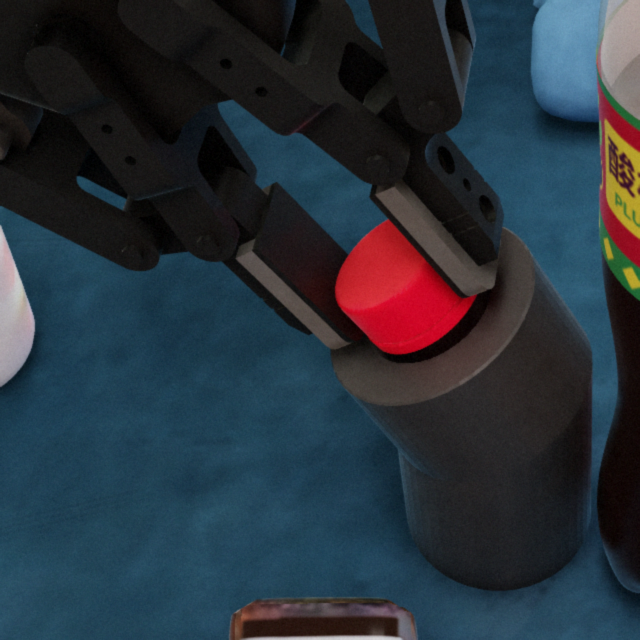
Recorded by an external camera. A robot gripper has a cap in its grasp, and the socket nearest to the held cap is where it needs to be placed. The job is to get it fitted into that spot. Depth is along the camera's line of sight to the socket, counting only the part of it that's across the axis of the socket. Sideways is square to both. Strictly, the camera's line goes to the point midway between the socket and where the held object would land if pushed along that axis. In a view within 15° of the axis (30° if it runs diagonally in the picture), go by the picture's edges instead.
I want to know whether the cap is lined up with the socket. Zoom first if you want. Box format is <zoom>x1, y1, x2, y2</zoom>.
<zoom>300, 170, 530, 400</zoom>
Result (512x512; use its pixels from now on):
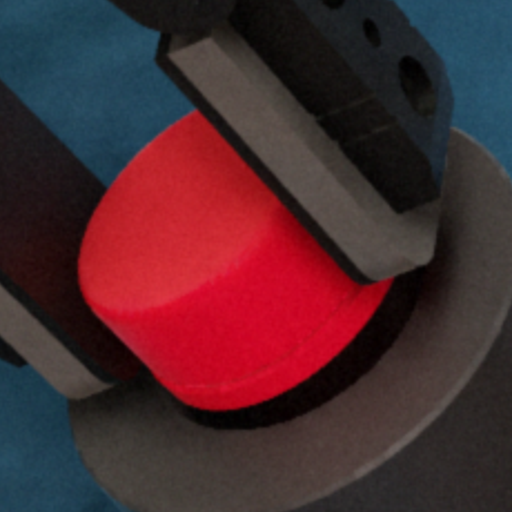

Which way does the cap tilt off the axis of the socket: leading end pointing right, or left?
Right

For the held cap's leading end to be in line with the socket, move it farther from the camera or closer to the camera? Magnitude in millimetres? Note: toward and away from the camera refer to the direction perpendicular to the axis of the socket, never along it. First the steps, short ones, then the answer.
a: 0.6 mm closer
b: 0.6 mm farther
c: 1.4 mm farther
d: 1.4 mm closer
Leading end at (281, 293), socket at (285, 309)
Gap along the axis ≈ 3.2 mm
Pushed straight in, it lands at (296, 311)
Its miss has a component of 8.5 px closer to the camera
Scale that way ≈ 6.14 px/mm
Offset = 8.5 / 6.14 = 1.4 mm
So: c

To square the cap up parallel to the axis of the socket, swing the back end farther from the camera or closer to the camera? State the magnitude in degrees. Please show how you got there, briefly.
Leading end at (281, 293)
10 mm back along its center line: (226, 234)
If it were straight, that would be at (236, 234)
The difference has a component of 6.7 px farther from the camera
At about 6.08 px/mm, that's 6.7 / 6.08 = 1.1 mm
Its back end leans asin(1.1 / 10) = 6° that way, so its leading end points closer to the camera
So: Closer, 6 degrees

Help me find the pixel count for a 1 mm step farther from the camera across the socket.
6.1
